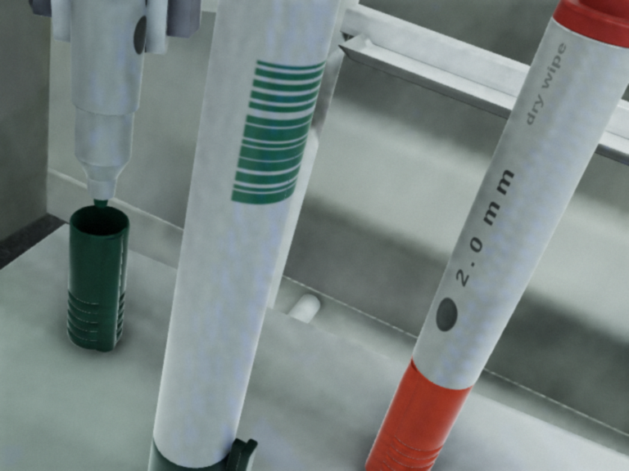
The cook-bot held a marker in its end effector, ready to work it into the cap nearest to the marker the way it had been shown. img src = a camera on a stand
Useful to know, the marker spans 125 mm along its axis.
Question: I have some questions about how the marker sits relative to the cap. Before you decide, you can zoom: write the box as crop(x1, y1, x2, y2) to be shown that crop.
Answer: crop(20, 90, 170, 240)
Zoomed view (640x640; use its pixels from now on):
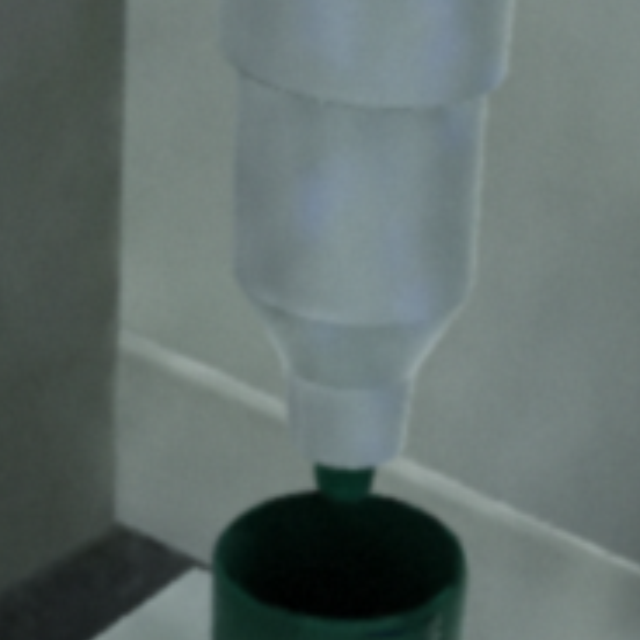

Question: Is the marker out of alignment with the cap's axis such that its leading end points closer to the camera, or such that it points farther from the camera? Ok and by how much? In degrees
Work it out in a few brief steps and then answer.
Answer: Leading end at (343, 498)
30 mm back along its center line: (367, 57)
If it were straight, that would be at (374, 73)
The difference has a component of 16.1 px farther from the camera
At about 7.55 px/mm, that's 16.1 / 7.55 = 2.1 mm
Its upper end leans asin(2.1 / 30) = 4° that way, so its leading end points closer to the camera
Answer: Closer, 4°

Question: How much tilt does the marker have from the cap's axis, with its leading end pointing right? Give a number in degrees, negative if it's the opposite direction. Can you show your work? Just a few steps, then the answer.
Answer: Leading end at (343, 498)
30 mm back along its center line: (367, 57)
If it were straight, that would be at (374, 73)
The difference has a component of 8.6 px left
At about 17.95 px/mm, that's 8.6 / 17.95 = 0.5 mm
Its upper end leans asin(0.5 / 30) = 1° that way, so its leading end points right
Answer: 1

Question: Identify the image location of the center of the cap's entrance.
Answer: (343, 556)

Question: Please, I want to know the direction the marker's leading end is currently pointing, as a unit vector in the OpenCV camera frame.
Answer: [-0.20, 0.84, 0.50]

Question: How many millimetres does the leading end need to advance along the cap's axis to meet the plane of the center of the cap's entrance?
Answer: 4.9 mm

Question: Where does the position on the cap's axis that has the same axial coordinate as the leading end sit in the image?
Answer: (347, 494)

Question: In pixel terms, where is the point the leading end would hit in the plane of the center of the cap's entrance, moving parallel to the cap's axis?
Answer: (338, 560)
